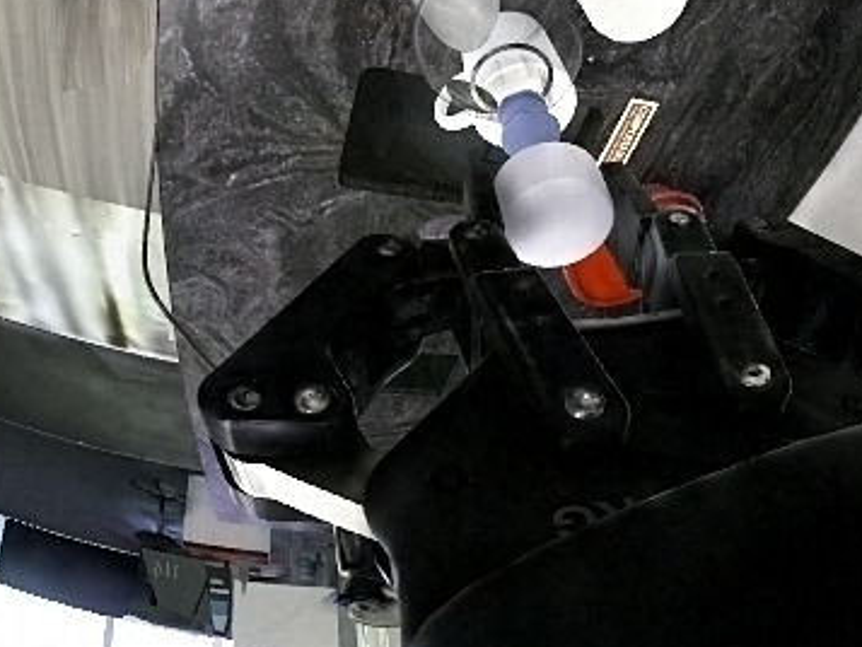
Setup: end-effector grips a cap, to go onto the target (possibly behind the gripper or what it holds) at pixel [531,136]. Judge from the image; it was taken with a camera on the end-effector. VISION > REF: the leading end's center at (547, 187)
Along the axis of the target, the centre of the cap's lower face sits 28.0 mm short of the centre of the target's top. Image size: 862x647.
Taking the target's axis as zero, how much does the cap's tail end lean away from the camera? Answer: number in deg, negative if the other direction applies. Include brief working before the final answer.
If it were straight, the cap would be seen about 46° from end-on
It's seen about 39° from end-on
Its tail end leans 46 - 39 = 7° toward the camera, so its leading end points away from the camera
Answer: -7

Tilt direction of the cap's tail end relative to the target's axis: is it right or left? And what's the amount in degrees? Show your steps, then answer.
Leading end at (547, 187)
10 mm back along its center line: (553, 209)
If it were straight, that would be at (554, 212)
The difference has a component of 0.1 px left
At about 3.63 px/mm, that's 0.1 / 3.63 = 0.0 mm
Its tail end leans asin(0.0 / 10) = 0° that way
Answer: 0°

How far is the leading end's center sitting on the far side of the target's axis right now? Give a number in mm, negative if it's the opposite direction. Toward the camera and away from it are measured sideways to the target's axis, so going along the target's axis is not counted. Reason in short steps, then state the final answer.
Leading end at (547, 187), target at (531, 136)
Gap along the axis ≈ 28.0 mm
Pushed straight on, it lands at (528, 128)
Its miss has a component of 9.2 px toward the camera
Scale that way ≈ 2.31 px/mm
Offset = 9.2 / 2.31 = 4.0 mm
Answer: -4.0
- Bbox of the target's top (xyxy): [500, 111, 561, 160]
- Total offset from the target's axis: 4.0 mm
